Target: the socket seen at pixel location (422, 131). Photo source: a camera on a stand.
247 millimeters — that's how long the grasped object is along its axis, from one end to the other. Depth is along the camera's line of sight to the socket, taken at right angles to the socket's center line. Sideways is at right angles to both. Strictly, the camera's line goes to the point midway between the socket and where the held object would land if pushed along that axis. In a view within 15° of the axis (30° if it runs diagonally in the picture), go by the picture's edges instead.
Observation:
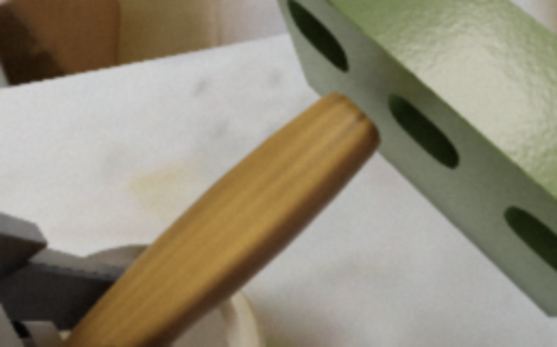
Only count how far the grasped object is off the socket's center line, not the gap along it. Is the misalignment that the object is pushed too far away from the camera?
Yes

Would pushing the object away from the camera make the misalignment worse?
Yes

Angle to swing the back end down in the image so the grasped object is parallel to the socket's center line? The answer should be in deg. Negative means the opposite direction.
-1

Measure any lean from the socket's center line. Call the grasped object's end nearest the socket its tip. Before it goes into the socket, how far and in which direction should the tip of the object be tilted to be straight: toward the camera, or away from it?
4° away from the camera

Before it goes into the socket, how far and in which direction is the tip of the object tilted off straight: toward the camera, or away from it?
4° toward the camera
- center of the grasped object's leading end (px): [360, 114]
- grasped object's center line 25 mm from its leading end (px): [302, 168]
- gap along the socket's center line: 8 mm
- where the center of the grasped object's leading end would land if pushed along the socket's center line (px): [378, 98]
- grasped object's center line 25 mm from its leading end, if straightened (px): [301, 166]
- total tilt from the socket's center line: 4°
